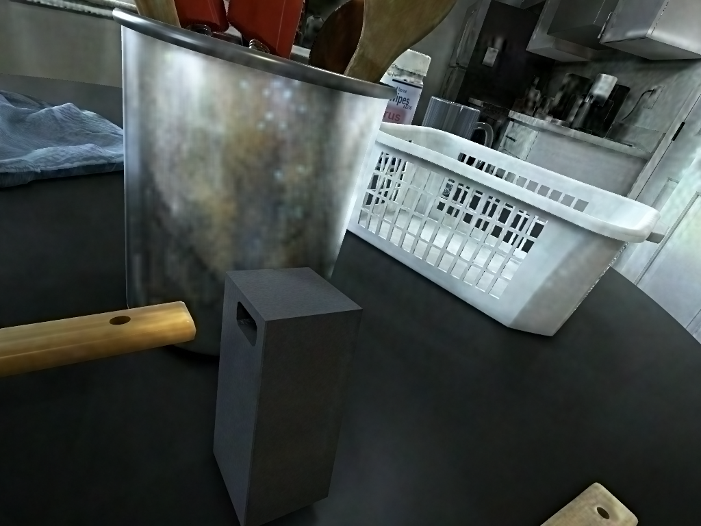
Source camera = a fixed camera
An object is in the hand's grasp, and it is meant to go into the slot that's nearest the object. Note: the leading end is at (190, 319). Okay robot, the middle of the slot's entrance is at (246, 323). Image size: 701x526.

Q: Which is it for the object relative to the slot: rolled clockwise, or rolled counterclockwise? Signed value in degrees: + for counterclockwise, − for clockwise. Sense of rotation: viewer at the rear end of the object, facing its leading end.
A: 1
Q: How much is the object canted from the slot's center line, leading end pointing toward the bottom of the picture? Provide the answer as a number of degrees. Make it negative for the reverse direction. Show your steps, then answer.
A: Leading end at (190, 319)
30 mm back along its center line: (82, 336)
If it were straight, that would be at (81, 330)
The difference has a component of 6.1 px toward the bottom of the picture
At about 3.47 px/mm, that's 6.1 / 3.47 = 1.8 mm
Its rear end leans asin(1.8 / 30) = 3° that way, so its leading end points toward the top of the picture
Answer: -3
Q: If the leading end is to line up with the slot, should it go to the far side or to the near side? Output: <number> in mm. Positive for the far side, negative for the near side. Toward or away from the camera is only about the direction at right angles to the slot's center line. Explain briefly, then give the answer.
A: Leading end at (190, 319), slot at (246, 323)
Gap along the axis ≈ 16.4 mm
Pushed straight in, it lands at (239, 313)
Its miss has a component of 5.8 px to the far side
Scale that way ≈ 0.93 px/mm
Offset = 5.8 / 0.93 = 6.2 mm
Answer: -6.2
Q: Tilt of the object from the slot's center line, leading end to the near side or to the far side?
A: Near side
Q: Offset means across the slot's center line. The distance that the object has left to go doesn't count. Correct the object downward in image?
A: Yes
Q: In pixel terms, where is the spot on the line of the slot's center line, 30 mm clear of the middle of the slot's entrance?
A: (147, 335)
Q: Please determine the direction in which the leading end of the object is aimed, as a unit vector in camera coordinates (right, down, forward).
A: [0.84, -0.10, 0.54]
